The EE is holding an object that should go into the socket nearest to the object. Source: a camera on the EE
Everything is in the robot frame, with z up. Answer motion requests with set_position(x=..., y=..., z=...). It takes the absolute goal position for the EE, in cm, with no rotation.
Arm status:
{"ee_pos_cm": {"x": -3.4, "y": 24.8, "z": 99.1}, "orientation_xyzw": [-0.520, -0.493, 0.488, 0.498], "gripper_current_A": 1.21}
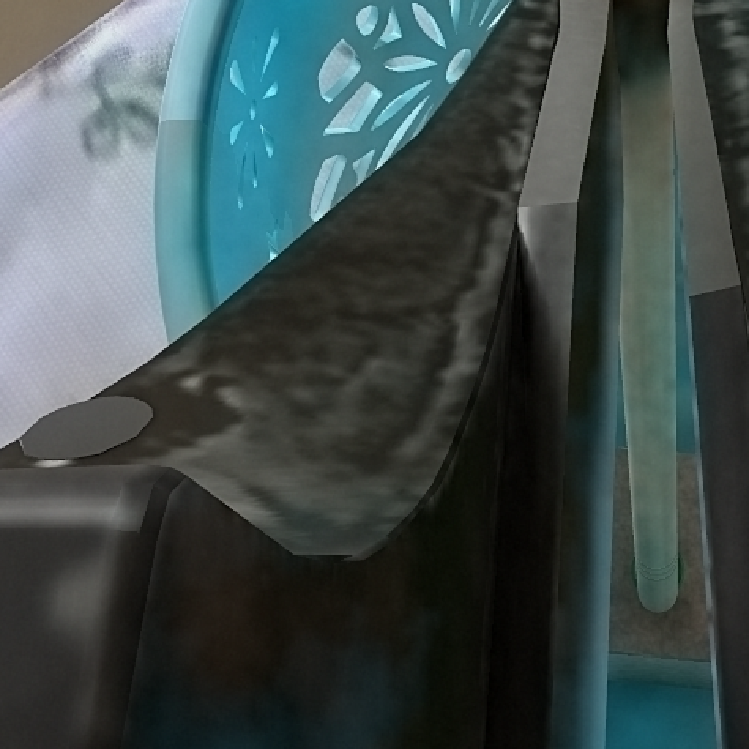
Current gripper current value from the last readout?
1.21 A

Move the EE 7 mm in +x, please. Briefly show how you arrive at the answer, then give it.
Now at {"x": -3.4, "y": 24.8, "z": 99.1}
Move by {"x": 0.7, "y": 0.0, "z": 0.0}
x: -3.4 + 0.7 = -2.7
y: 24.8 + 0.0 = 24.8
z: 99.1 + 0.0 = 99.1
=> set_position(x=-2.7, y=24.8, z=99.1)
